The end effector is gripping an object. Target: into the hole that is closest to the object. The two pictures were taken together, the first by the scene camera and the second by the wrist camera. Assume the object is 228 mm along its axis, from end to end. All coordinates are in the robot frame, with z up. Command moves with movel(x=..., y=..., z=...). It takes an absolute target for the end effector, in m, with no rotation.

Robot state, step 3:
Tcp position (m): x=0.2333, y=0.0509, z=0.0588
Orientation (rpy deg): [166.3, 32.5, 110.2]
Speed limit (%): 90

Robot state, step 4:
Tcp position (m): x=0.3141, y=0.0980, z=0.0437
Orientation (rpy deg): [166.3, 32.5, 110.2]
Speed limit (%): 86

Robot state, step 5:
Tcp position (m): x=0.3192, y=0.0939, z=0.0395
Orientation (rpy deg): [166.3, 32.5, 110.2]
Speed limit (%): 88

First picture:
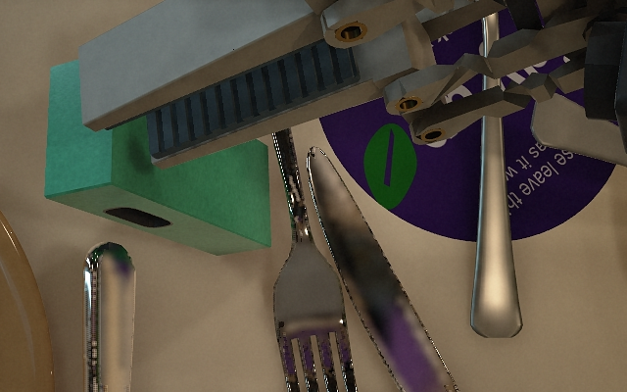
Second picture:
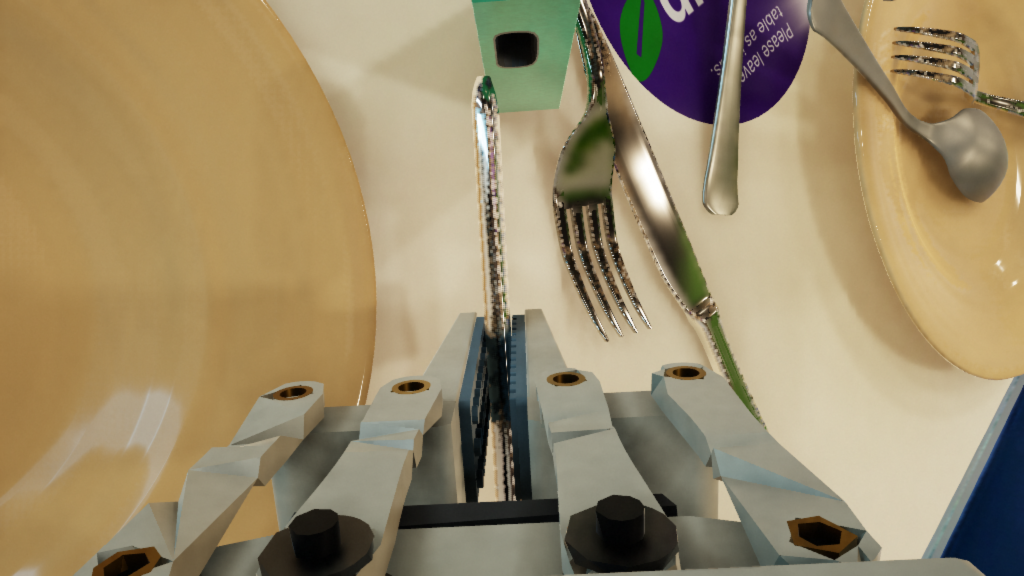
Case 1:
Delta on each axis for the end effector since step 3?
x=0.0859, y=0.0430, z=-0.0193
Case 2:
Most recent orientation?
[166.3, 32.5, 110.2]
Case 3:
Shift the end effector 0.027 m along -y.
movel(x=0.3192, y=0.0669, z=0.0395)
